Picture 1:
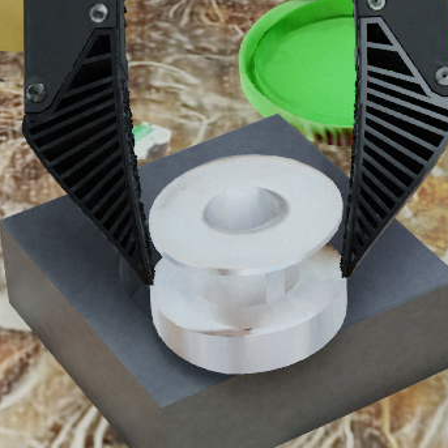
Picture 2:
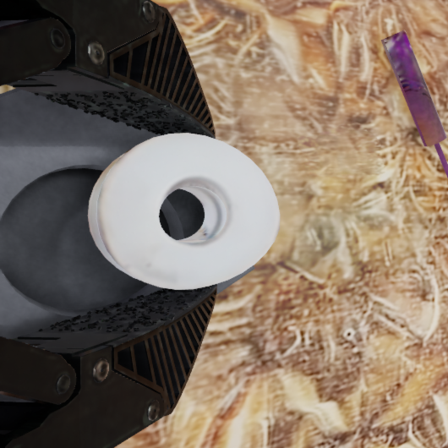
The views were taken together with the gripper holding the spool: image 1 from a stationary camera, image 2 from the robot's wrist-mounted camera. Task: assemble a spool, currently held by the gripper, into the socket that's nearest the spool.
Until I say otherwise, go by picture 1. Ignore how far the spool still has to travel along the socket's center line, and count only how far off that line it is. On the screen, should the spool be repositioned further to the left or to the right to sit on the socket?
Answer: It should be repositioned further to the left.
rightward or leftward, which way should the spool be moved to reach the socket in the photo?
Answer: leftward
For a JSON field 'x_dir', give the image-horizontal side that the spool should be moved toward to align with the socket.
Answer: left
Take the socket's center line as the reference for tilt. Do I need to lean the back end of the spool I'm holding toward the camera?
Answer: Yes.
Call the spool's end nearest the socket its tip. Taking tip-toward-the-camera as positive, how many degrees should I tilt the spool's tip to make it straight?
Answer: -4 degrees
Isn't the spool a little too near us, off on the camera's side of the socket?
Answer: Yes
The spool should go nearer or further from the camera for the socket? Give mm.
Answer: Further, 24.0 mm.
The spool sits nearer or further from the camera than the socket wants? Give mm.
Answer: Nearer, 24.0 mm.
